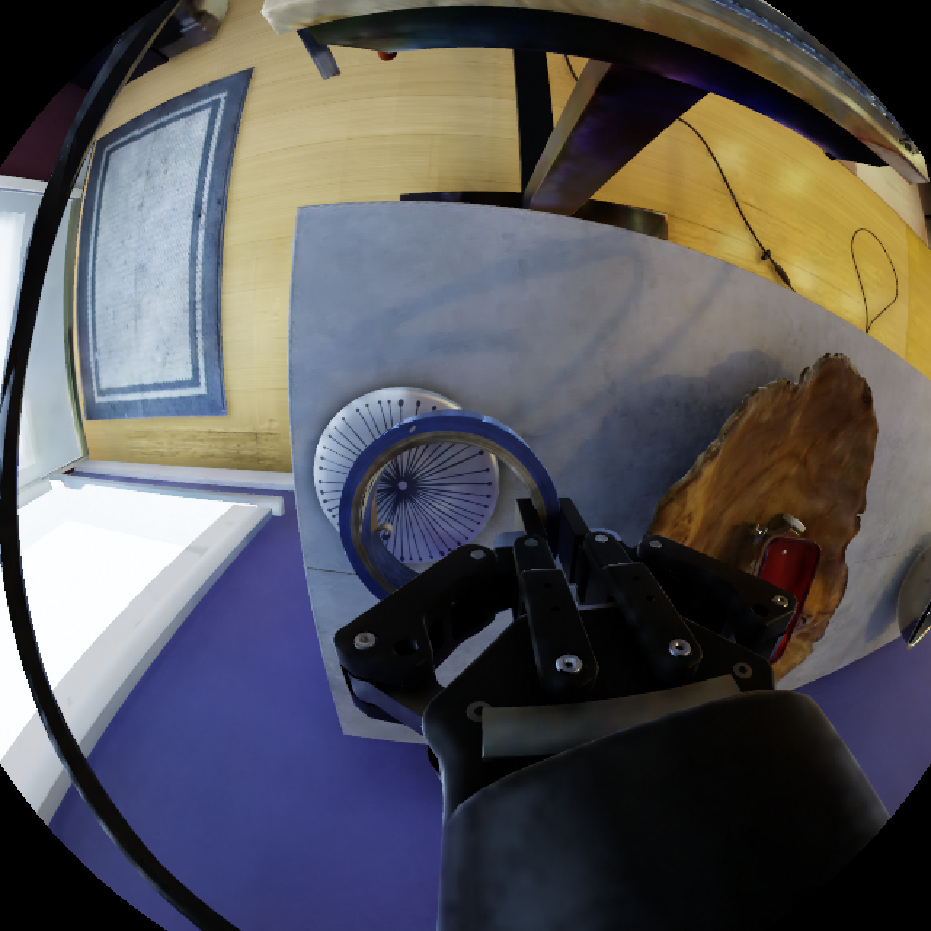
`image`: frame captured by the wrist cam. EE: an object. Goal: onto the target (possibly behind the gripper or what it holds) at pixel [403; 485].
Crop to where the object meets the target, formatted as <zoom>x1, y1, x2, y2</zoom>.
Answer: <zoom>250, 270, 660, 680</zoom>
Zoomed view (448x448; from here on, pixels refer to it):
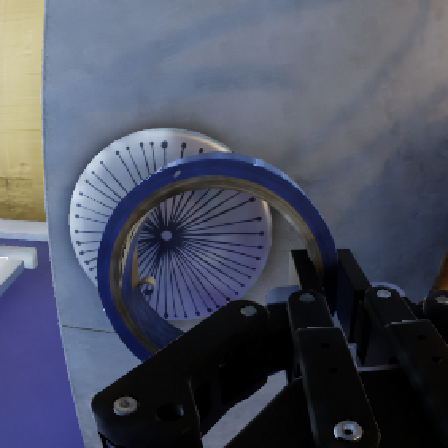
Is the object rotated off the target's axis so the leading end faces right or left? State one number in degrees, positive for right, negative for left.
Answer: 2
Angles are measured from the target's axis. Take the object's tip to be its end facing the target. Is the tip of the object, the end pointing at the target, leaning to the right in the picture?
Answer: Yes
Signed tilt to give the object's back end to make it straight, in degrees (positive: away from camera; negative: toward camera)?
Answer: +6°
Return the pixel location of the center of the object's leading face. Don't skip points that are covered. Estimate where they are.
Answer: [219, 263]
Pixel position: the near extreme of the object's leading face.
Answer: [245, 154]
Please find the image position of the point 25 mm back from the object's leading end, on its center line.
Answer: [216, 287]
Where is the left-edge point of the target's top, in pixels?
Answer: [68, 213]
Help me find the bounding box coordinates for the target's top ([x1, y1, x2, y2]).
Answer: [69, 131, 271, 322]
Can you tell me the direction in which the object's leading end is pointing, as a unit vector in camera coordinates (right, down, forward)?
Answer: [0.00, -0.24, 0.97]
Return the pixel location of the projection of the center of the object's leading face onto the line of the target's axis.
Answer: [157, 261]
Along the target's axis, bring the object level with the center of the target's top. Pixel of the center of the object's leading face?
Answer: [220, 236]
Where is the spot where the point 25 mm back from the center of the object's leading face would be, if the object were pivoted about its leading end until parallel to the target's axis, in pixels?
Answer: [217, 293]
